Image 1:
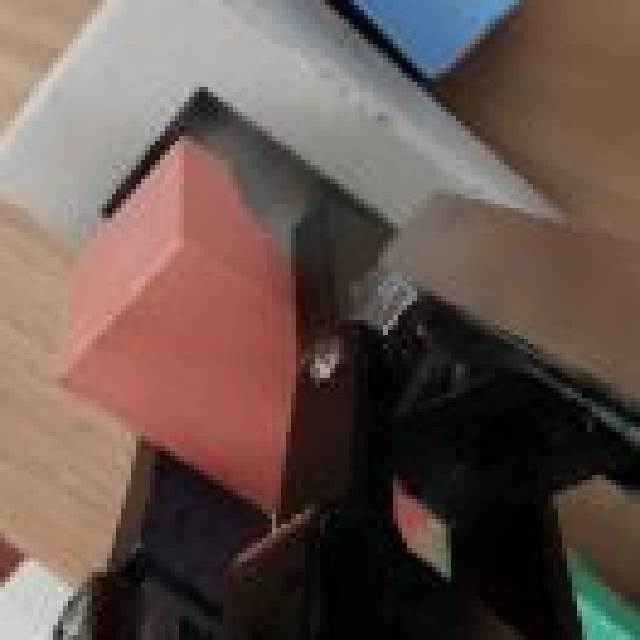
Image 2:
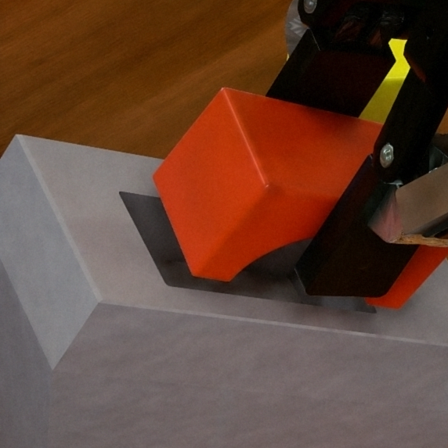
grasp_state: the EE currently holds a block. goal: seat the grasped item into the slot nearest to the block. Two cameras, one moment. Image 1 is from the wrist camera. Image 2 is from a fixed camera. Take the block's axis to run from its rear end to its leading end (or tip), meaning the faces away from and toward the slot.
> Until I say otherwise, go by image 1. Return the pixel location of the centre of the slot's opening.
(279, 240)
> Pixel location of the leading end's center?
(265, 286)
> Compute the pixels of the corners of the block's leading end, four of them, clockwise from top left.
(182, 131), (444, 317), (338, 423), (77, 253)
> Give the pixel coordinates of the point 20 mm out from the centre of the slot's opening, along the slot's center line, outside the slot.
(298, 303)
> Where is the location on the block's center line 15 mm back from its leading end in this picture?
(273, 347)
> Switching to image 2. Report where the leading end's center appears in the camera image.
(276, 245)
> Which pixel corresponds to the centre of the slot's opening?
(250, 253)
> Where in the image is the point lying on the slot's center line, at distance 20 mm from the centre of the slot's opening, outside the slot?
(295, 189)
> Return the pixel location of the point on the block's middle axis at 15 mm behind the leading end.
(314, 201)
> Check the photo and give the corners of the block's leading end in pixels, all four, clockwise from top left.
(148, 175), (354, 215), (399, 312), (190, 277)
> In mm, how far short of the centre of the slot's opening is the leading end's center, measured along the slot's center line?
8.0 mm
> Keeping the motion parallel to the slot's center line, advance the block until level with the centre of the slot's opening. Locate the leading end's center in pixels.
(258, 270)
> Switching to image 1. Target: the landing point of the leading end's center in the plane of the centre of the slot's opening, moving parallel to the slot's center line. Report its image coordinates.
(259, 261)
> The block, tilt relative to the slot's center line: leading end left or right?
right
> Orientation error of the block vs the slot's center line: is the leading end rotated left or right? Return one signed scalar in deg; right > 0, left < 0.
4
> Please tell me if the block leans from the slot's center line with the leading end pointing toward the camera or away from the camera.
toward
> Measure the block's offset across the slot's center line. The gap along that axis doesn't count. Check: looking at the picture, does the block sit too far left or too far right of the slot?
Too far left
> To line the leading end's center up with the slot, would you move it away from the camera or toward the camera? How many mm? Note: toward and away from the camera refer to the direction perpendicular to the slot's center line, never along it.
3.2 mm toward
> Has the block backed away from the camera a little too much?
Yes
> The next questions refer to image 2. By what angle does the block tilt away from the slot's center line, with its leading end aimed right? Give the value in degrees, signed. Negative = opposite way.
-5
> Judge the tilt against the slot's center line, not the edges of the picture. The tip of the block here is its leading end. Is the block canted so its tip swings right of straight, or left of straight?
Left
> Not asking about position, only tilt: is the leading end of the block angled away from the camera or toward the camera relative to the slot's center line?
away
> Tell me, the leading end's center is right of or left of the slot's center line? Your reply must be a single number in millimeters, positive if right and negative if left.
3.7
